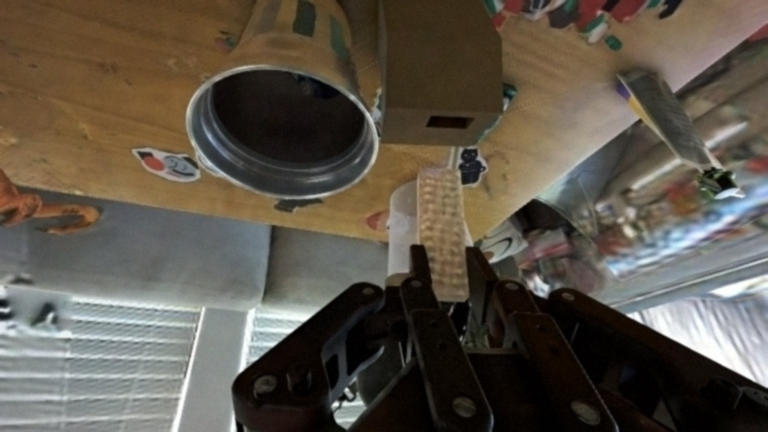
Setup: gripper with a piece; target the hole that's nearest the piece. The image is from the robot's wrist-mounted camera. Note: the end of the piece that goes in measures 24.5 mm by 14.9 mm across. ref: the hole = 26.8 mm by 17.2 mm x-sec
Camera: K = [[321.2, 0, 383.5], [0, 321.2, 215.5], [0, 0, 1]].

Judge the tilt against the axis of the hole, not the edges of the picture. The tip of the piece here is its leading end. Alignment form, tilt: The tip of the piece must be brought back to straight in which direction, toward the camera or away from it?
The tip must be brought back 20° toward the camera.

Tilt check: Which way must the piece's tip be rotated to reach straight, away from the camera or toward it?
The tip must be rotated 20° toward the camera.

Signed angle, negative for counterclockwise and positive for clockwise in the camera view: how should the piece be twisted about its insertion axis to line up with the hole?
5°

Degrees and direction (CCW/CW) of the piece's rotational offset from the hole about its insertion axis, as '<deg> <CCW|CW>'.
5 CCW

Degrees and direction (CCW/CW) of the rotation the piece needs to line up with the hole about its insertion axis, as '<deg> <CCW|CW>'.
5 CW

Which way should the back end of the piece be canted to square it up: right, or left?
It should be canted left.

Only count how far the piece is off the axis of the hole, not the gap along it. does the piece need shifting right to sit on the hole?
yes
